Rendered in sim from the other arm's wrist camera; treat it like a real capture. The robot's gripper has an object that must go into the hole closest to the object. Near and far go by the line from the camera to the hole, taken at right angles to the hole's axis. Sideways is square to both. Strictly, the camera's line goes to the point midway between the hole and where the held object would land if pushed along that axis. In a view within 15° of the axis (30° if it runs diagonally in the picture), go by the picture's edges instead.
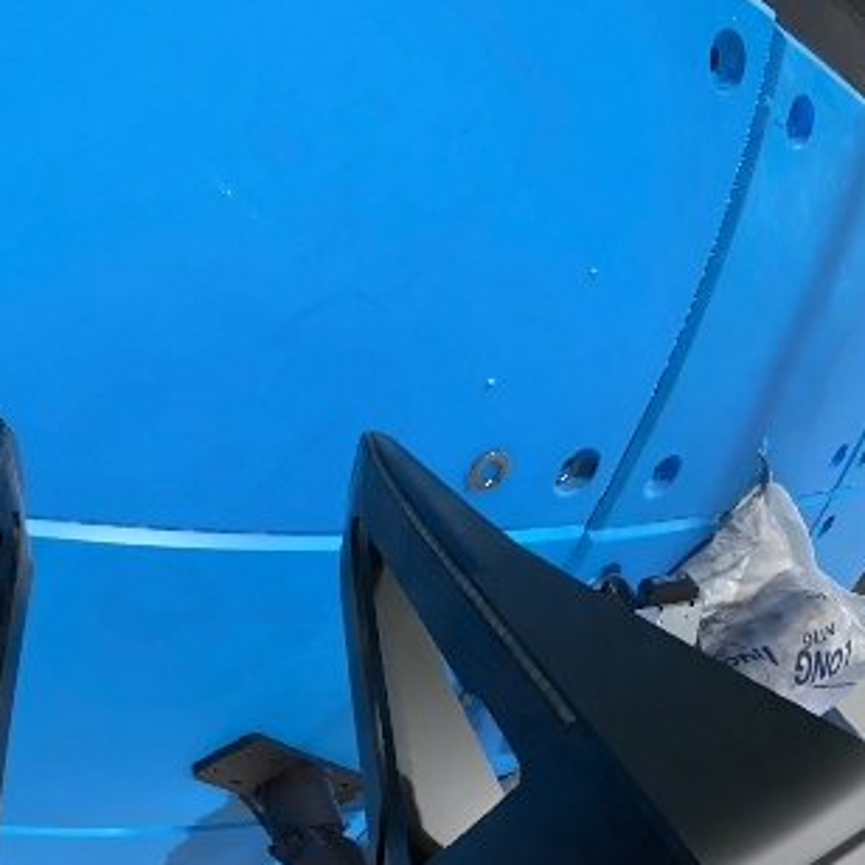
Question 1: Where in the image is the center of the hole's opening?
[603, 580]

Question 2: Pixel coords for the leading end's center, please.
[603, 583]

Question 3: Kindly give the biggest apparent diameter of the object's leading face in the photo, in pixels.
35

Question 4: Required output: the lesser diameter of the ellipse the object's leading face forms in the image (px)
13

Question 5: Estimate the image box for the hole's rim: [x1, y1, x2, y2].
[584, 563, 621, 597]

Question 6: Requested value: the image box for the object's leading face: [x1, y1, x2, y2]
[587, 573, 619, 592]

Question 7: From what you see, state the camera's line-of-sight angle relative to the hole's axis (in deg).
63.8

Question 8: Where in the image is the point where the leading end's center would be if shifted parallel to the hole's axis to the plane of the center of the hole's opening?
[600, 579]

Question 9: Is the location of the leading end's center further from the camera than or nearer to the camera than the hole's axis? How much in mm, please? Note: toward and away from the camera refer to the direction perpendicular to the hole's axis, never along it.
Unclear from this view: somewhere between 26 mm nearer and 1 mm nearer. A closer look or another angle would help.

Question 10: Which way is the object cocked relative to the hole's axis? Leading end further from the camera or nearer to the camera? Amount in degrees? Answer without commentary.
1.9° nearer
